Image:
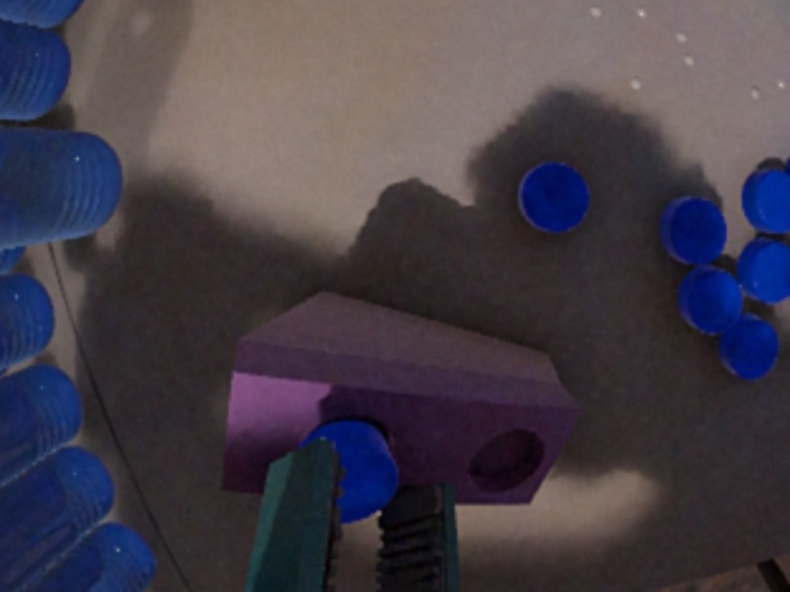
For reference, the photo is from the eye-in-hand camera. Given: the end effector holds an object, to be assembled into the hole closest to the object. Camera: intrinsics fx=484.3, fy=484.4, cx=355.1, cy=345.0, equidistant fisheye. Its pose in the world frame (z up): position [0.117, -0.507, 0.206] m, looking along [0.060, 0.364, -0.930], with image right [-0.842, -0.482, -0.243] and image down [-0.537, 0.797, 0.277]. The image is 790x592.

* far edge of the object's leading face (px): (346, 493)
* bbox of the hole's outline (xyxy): [299, 415, 394, 486]
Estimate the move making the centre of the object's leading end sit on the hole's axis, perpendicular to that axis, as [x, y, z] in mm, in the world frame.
[-3.8, 1.1, -1.8]
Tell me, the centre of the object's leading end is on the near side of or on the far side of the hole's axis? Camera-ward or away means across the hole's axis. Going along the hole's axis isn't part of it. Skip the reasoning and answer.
near side
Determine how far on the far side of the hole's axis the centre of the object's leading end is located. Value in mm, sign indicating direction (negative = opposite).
-3
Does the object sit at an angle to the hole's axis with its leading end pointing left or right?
left
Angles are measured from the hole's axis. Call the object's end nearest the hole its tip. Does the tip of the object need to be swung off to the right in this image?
Yes.
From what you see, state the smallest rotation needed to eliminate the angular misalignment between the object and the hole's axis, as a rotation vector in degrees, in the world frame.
[-5, 6, -2]
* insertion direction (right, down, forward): [-0.14, -0.48, 0.86]
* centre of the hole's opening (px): (347, 453)
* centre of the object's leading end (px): (340, 460)
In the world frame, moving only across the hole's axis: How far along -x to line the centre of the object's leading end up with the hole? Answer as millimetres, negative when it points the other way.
4
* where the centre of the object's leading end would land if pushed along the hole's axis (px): (337, 447)
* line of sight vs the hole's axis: 42 degrees
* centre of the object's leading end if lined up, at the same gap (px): (350, 466)
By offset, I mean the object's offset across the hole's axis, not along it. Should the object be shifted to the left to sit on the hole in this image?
No
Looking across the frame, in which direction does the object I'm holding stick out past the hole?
To the left.
